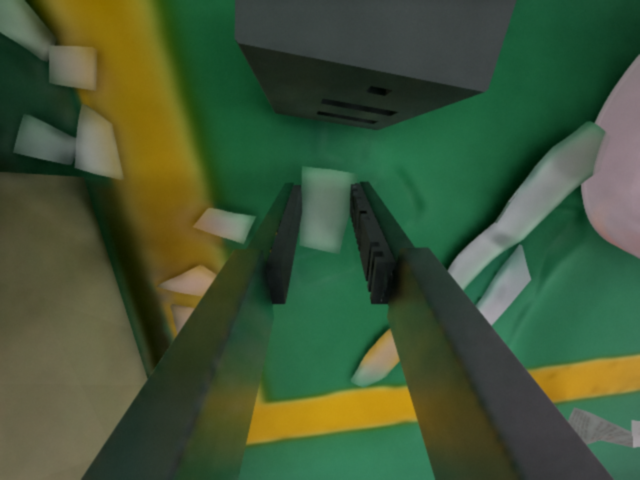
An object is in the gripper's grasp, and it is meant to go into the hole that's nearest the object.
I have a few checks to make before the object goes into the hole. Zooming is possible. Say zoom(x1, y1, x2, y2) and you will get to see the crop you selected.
zoom(180, 80, 410, 310)
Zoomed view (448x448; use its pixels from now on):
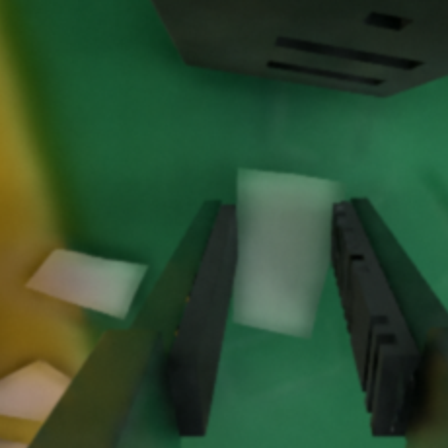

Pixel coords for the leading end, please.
[292, 174]

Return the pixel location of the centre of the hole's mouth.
[348, 54]

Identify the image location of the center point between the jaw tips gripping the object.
[285, 228]

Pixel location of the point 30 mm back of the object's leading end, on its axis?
[272, 311]

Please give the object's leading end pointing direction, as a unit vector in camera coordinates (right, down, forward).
[0.14, -0.96, -0.25]

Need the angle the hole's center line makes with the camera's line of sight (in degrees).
78°

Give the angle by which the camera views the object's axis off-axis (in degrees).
88°

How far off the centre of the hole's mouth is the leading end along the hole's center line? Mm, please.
23.4 mm

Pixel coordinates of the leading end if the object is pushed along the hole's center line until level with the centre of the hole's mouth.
[311, 48]

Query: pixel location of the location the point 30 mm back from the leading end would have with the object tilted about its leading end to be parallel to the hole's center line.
[273, 309]

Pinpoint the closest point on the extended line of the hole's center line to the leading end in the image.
[327, 179]

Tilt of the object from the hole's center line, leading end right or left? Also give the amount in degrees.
0°

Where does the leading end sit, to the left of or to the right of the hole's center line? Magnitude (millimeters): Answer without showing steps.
Left, 7.2 mm

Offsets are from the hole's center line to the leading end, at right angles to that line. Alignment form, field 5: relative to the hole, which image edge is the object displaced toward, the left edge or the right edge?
Left edge

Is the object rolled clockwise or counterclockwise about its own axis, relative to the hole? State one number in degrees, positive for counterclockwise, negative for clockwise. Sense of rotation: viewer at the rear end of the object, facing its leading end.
11

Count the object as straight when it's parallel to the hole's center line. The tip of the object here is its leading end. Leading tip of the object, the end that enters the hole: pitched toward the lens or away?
Away

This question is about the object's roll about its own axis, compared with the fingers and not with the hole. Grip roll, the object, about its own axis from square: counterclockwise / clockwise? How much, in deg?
Counterclockwise, 5°
